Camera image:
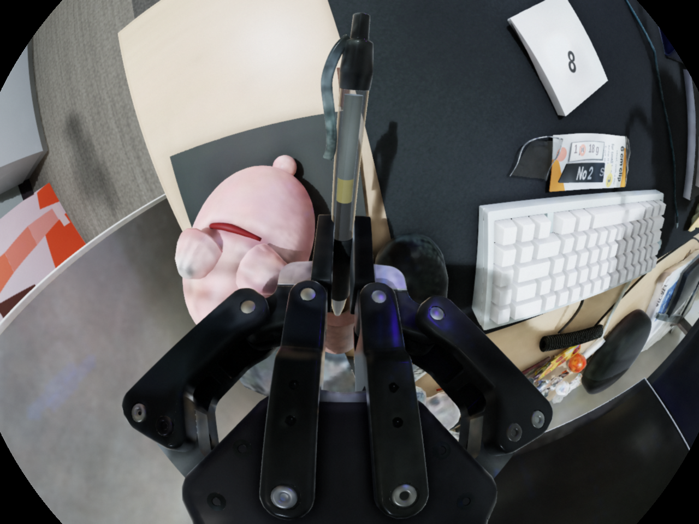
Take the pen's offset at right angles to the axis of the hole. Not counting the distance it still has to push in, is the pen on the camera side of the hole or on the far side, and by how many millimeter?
On the camera side, 10 mm.
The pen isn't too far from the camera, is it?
No, it isn't.
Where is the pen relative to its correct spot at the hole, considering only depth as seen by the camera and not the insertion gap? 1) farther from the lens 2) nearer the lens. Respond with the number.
2
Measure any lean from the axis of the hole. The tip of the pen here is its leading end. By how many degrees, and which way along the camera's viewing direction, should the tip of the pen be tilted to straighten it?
7° away from the camera
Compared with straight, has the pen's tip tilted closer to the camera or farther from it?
Closer to the camera.
